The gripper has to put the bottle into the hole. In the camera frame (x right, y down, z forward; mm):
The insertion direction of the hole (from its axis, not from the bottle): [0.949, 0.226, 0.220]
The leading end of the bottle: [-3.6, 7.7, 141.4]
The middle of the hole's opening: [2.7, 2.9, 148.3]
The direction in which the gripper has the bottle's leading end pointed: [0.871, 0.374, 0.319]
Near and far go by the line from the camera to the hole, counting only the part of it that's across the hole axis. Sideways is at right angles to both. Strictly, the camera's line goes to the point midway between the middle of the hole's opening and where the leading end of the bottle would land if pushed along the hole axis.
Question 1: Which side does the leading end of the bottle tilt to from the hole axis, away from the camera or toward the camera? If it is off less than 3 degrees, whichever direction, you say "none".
away

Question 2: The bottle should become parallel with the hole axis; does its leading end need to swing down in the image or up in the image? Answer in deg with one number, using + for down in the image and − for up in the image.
-9

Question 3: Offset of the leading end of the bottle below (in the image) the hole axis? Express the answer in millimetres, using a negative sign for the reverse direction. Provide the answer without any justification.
6.4

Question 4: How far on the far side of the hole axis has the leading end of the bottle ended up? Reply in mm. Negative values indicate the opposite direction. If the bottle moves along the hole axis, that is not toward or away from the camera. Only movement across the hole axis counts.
-5.4
